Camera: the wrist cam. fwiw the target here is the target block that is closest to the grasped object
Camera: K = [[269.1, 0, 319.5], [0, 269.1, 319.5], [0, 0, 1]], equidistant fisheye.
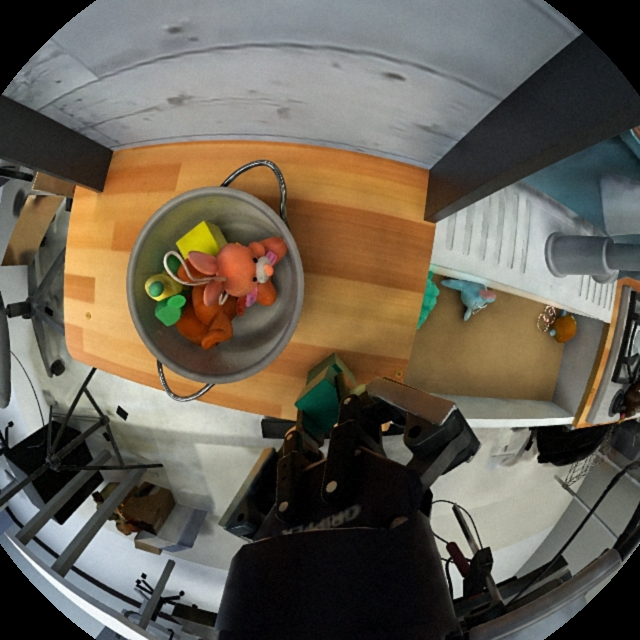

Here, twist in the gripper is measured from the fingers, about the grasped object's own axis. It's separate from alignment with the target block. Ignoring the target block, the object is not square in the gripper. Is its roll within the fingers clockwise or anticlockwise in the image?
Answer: Anticlockwise

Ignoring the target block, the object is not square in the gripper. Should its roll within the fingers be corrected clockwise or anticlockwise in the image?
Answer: Clockwise

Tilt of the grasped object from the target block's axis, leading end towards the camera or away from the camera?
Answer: away

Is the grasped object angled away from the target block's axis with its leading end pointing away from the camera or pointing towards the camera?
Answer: away

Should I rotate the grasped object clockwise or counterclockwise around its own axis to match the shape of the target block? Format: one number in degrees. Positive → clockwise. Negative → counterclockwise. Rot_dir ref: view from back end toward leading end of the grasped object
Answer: 7

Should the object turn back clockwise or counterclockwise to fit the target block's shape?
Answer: clockwise

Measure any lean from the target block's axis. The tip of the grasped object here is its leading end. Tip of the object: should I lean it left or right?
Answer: Left.

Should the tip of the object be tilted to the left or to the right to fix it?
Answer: The tip should be tilted to the left.
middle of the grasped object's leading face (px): (329, 390)
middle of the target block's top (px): (332, 388)
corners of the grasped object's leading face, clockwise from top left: (302, 388), (329, 364), (356, 391), (328, 414)
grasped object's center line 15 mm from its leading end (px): (326, 398)
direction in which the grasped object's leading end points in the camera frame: [0.14, -0.14, 0.98]
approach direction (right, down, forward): [0.01, -0.18, 0.98]
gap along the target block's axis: 4 mm
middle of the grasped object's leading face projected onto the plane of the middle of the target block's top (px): (329, 388)
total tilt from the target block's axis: 8°
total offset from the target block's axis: 3 mm
